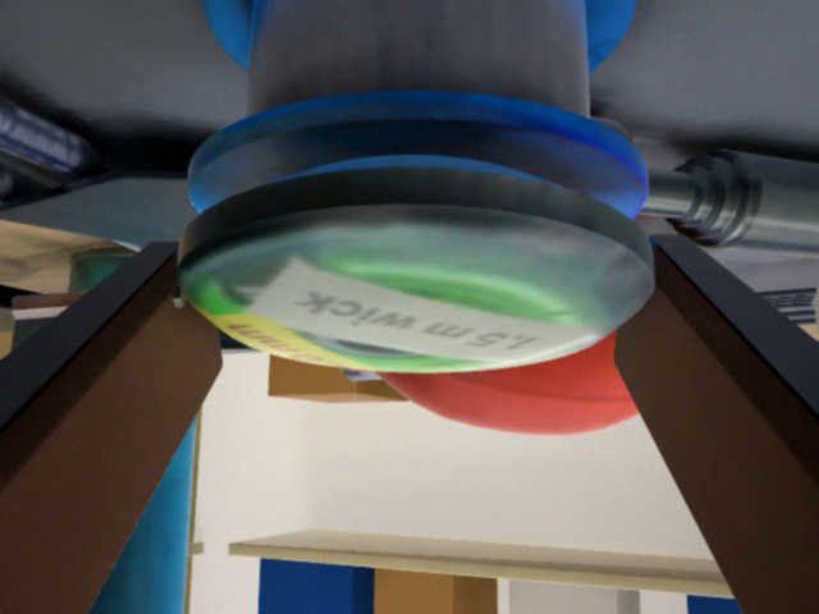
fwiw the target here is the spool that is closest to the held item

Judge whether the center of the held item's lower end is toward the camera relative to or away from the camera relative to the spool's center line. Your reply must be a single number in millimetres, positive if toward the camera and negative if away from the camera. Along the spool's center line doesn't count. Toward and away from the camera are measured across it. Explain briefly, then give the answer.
Leading end at (415, 233), spool at (417, 216)
Gap along the axis ≈ 6.3 mm
Pushed straight on, it lands at (415, 178)
Its miss has a component of 37.9 px toward the camera
Scale that way ≈ 2.85 px/mm
Offset = 37.9 / 2.85 = 13.3 mm
Final answer: 13.3
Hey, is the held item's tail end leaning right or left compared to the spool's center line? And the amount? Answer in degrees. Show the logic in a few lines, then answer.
Leading end at (415, 233)
10 mm back along its center line: (414, 321)
If it were straight, that would be at (414, 324)
The difference has a component of 0.7 px left
At about 9.5 px/mm, that's 0.7 / 9.5 = 0.1 mm
Its tail end leans asin(0.1 / 10) = 1° that way, so its leading end points right
Final answer: left, 1°
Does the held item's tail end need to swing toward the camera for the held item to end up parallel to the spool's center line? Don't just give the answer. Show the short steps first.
Leading end at (415, 233)
10 mm back along its center line: (414, 321)
If it were straight, that would be at (414, 324)
The difference has a component of 1.8 px toward the camera
At about 1.62 px/mm, that's 1.8 / 1.62 = 1.1 mm
Its tail end leans asin(1.1 / 10) = 6° that way, so its leading end points away from the camera
Final answer: no
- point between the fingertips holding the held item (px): (416, 306)
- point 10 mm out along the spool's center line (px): (416, 292)
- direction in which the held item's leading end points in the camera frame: [0.02, -0.95, 0.30]
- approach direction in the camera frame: [0.01, -0.98, 0.19]
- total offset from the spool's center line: 13.3 mm
